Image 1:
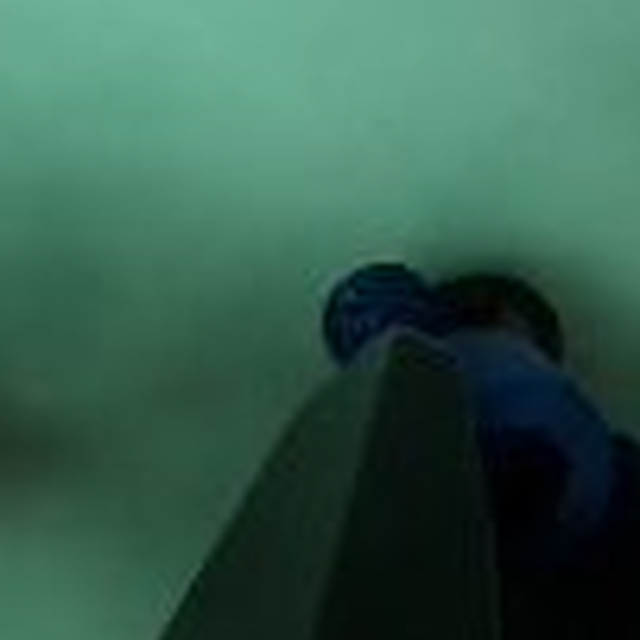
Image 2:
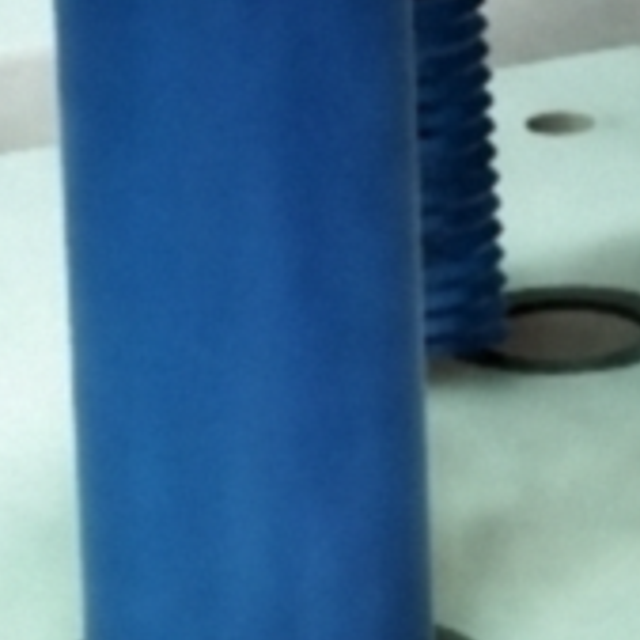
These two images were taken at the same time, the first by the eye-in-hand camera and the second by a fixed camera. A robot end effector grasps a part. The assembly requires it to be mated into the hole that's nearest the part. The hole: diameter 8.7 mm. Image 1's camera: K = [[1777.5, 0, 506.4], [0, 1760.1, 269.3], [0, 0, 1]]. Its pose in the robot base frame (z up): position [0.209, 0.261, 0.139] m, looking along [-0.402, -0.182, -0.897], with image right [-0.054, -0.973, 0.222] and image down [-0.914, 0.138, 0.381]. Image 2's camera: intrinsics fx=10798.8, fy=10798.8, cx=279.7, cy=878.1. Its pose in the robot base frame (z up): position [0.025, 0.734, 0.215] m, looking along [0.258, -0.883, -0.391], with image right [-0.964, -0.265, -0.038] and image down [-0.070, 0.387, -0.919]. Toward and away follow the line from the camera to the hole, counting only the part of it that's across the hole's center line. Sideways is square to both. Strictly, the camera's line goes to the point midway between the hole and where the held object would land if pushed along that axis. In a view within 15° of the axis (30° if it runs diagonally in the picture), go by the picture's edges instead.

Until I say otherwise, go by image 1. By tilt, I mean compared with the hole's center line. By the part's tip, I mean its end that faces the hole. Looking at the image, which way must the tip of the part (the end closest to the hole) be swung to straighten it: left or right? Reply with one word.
right

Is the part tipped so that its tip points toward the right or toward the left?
Its tip points toward the left.

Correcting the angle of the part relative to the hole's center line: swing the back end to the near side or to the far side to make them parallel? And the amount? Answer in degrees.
2° to the far side

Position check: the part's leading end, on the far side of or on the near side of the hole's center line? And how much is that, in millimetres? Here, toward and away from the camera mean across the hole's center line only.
6.8 mm to the near side

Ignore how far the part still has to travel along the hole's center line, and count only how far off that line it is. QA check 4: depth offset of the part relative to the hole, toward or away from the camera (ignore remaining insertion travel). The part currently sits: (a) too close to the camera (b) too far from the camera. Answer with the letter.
a

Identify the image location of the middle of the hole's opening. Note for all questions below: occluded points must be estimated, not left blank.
(475,355)

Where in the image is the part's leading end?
(377,316)

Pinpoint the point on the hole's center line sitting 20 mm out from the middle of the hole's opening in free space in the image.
(543,494)

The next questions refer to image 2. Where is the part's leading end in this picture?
(429,338)

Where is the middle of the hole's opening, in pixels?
(561,329)

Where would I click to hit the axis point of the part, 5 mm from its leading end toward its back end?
(421,240)

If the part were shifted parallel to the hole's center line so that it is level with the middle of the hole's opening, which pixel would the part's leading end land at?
(430,371)

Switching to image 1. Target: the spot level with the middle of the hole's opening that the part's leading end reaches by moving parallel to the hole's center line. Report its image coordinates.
(373,306)

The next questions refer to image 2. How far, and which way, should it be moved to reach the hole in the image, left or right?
6.6 mm right

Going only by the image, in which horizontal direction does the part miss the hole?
Leftward

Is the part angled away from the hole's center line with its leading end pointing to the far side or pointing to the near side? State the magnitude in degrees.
7° to the near side

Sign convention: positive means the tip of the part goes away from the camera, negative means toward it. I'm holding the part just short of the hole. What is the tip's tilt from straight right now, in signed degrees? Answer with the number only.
-7
